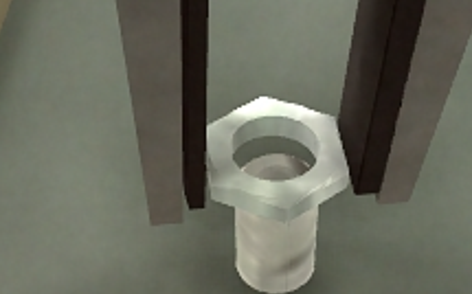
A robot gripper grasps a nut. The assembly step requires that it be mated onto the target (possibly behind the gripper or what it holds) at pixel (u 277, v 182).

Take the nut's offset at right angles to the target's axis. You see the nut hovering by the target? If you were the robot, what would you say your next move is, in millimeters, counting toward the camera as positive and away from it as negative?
+1 mm
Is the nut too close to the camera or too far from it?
Too far
